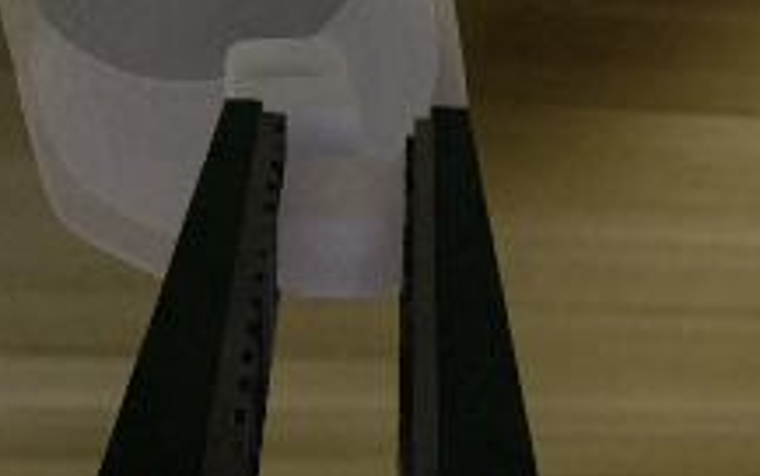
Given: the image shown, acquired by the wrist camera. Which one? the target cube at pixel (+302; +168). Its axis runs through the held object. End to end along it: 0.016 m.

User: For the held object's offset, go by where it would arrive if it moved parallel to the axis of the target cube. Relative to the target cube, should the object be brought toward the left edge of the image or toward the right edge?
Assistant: It should be brought toward the left edge.
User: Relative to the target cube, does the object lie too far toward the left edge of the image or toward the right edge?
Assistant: It lies too far toward the right edge.
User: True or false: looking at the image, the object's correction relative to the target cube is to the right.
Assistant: False
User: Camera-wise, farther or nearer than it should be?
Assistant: Farther
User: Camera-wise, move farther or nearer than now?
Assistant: Nearer
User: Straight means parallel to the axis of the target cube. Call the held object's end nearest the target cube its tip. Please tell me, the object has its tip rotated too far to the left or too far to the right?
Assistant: Too far to the right.
